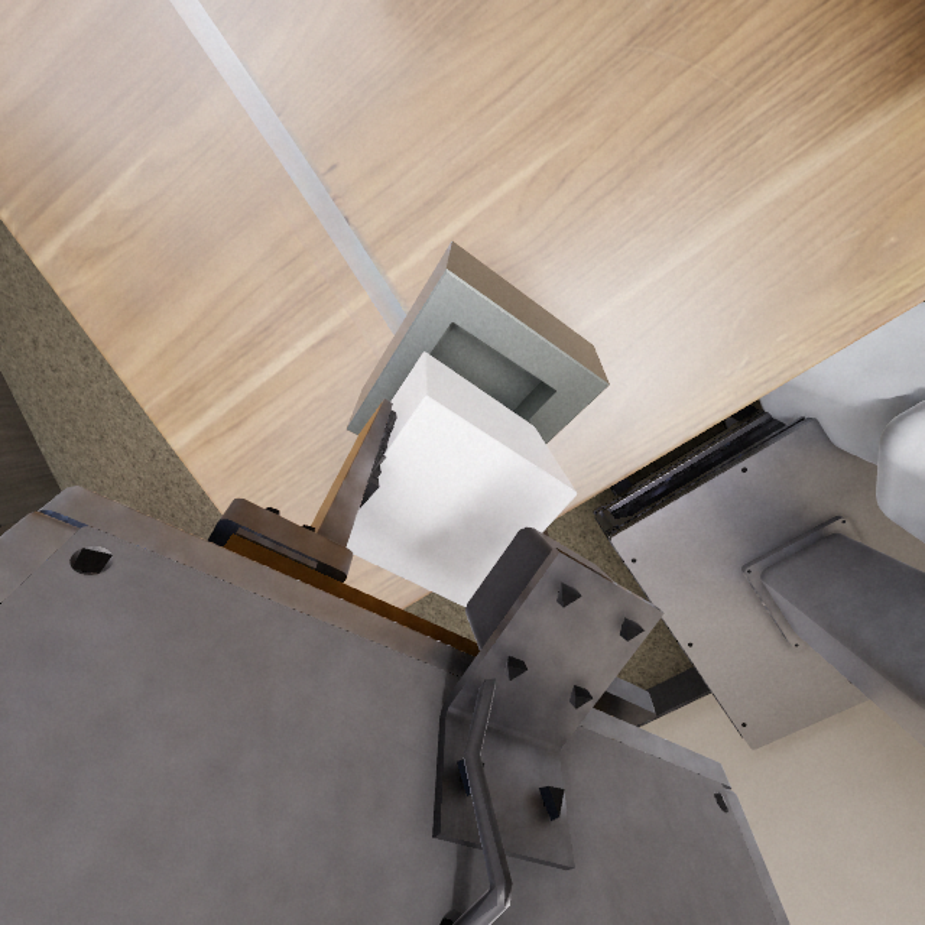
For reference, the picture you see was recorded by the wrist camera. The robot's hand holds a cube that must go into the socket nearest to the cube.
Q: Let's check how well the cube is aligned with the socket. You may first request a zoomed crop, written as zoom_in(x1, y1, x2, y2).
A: zoom_in(280, 270, 700, 690)
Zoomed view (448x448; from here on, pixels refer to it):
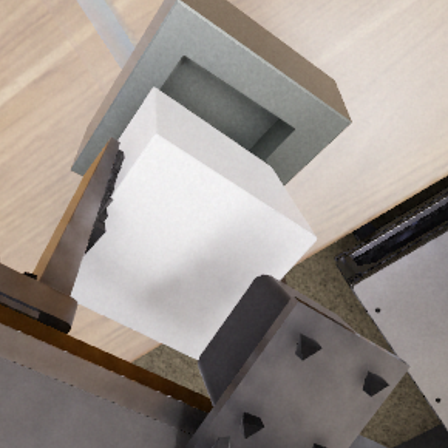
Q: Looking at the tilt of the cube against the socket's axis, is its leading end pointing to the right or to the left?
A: Left
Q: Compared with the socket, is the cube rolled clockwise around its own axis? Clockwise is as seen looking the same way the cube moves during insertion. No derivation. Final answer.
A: Yes
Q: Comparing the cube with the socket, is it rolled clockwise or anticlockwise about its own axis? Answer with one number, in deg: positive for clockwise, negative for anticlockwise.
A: +2
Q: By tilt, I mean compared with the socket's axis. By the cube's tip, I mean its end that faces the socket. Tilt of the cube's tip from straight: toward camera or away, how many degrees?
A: Away, 16°
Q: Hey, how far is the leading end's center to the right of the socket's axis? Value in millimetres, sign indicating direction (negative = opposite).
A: -12.1
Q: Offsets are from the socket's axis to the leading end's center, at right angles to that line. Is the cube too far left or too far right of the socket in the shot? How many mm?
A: Left, 12.1 mm
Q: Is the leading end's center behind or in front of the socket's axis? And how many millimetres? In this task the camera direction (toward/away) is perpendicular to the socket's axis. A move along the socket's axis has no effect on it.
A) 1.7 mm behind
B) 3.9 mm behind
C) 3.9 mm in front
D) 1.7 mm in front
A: B
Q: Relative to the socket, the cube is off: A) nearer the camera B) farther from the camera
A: B
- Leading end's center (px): [174, 185]
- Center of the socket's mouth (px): [202, 142]
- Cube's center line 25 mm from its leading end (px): [176, 210]
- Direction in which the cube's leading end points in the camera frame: [-0.09, -0.44, 0.89]
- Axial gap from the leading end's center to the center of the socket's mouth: 31.6 mm
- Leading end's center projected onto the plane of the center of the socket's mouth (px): [178, 146]
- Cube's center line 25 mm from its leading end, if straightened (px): [169, 223]
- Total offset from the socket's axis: 12.7 mm
